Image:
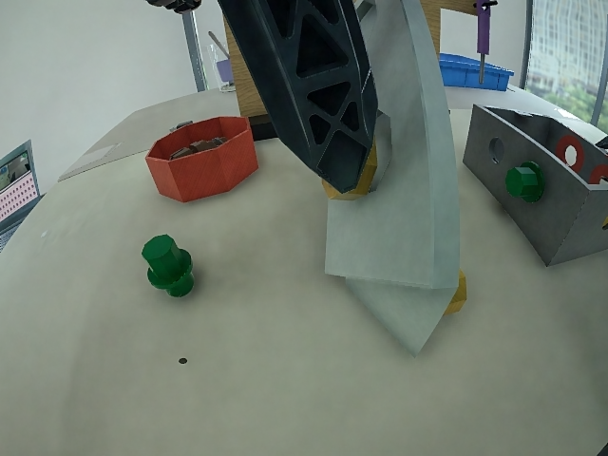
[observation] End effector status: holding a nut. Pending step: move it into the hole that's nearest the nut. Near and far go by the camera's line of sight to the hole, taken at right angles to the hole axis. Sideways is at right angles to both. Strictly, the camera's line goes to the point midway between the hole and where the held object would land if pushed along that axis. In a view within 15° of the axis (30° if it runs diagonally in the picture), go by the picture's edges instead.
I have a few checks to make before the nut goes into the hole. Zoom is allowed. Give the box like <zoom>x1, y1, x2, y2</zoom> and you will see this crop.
<zoom>280, 90, 480, 290</zoom>
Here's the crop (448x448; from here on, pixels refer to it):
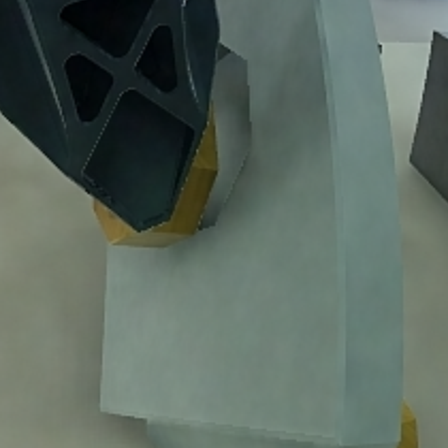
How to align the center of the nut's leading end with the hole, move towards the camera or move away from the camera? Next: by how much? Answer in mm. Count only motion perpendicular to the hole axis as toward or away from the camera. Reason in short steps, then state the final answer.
Leading end at (175, 162), hole at (190, 138)
Gap along the axis ≈ 1.6 mm
Pushed straight in, it lands at (184, 164)
Its miss has a component of 0.4 px away from the camera
Scale that way ≈ 2.9 px/mm
Offset = 0.4 / 2.9 = 0.1 mm
Answer: 0.1 mm towards
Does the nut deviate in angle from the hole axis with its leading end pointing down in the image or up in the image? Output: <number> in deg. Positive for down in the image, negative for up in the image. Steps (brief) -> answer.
Leading end at (175, 162)
10 mm back along its center line: (119, 155)
If it were straight, that would be at (121, 150)
The difference has a component of 5.0 px down in the image
At about 6.23 px/mm, that's 5.0 / 6.23 = 0.8 mm
Its back end leans asin(0.8 / 10) = 5° that way, so its leading end points up in the image
Answer: -5
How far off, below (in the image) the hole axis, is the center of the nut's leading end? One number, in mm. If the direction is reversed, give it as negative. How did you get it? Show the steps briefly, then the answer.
Leading end at (175, 162), hole at (190, 138)
Gap along the axis ≈ 1.6 mm
Pushed straight in, it lands at (184, 164)
Its miss has a component of 27.1 px down in the image
Scale that way ≈ 5.96 px/mm
Offset = 27.1 / 5.96 = 4.5 mm
Answer: +4.5
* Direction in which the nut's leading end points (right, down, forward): [0.96, 0.03, 0.27]
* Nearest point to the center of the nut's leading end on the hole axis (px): (182, 136)
